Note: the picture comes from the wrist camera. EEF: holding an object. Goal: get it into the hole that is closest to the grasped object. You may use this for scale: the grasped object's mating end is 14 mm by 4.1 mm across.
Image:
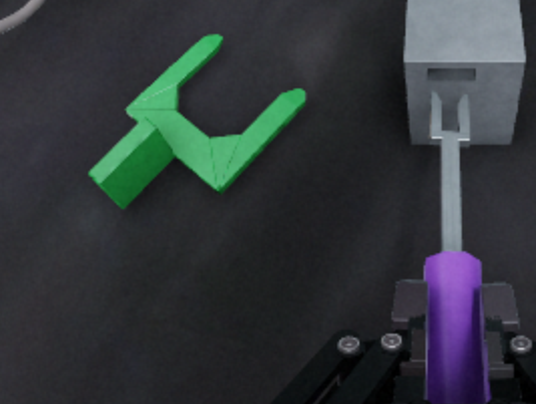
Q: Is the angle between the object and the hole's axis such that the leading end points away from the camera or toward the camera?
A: away
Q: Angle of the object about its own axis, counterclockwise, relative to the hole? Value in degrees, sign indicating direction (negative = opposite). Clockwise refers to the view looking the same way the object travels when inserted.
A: -8
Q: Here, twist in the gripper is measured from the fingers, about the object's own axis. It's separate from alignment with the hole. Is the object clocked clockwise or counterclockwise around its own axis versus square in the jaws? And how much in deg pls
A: clockwise, 6 degrees
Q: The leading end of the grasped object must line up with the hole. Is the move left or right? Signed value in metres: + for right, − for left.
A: 0.0009
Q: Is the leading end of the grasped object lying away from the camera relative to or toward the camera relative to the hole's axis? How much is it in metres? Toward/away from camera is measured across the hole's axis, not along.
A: away, 0.0044 m
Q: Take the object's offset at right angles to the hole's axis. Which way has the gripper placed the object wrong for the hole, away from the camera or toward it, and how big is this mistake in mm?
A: Away from the camera, 4.4 mm.
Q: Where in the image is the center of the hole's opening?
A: (451, 74)
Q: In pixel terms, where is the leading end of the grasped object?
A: (449, 96)
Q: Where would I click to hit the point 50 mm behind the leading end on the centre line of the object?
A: (450, 210)
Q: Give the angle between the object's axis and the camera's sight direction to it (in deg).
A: 47 degrees
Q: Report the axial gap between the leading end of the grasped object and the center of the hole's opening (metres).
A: 0.0067 m
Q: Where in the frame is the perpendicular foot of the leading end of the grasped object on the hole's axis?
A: (451, 89)
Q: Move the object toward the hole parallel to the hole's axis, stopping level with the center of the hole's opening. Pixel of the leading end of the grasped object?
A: (449, 81)
